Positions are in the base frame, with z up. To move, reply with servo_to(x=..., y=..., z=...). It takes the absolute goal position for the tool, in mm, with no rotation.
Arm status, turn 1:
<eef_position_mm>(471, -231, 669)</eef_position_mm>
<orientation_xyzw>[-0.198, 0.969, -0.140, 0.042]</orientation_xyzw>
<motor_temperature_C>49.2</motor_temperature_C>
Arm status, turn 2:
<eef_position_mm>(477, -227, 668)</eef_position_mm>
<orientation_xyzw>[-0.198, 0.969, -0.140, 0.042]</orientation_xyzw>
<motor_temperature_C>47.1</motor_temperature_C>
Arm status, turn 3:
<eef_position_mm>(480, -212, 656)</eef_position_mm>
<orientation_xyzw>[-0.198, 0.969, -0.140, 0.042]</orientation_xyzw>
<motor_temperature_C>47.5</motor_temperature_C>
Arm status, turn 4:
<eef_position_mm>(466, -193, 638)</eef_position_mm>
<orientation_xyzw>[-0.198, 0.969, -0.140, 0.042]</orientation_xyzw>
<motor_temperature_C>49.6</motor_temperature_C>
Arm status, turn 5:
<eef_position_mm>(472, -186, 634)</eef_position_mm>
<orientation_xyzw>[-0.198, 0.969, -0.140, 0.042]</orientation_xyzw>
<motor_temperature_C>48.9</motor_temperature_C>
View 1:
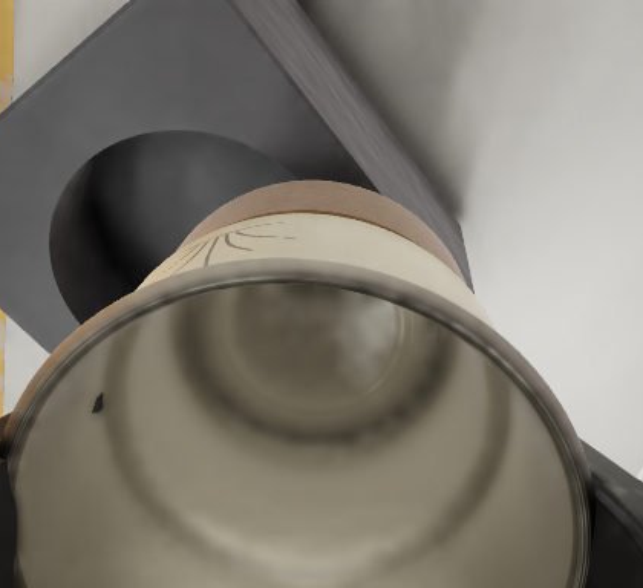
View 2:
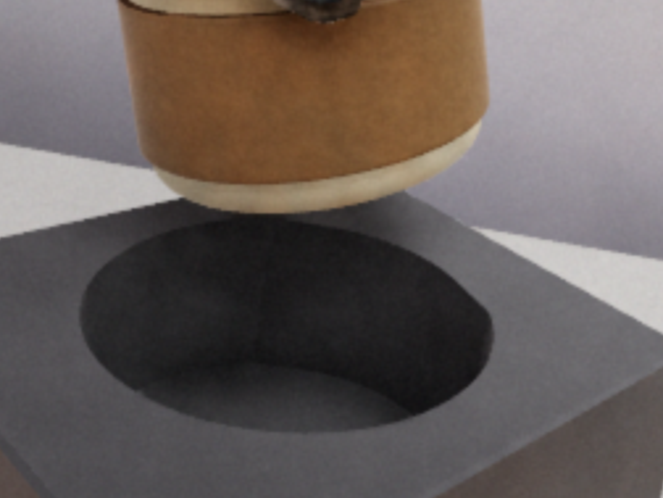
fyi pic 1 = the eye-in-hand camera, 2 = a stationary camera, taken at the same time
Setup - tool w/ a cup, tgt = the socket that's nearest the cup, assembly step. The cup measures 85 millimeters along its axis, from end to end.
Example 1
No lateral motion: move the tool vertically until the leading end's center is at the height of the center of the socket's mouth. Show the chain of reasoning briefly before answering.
Now at (472, -186, 634)
Move by (0, 0, -17)
x: 472 + 0 = 472
y: -186 + 0 = -186
z: 634 - 17 = 617
So: servo_to(x=472, y=-186, z=617)

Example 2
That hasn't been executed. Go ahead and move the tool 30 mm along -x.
servo_to(x=442, y=-186, z=634)
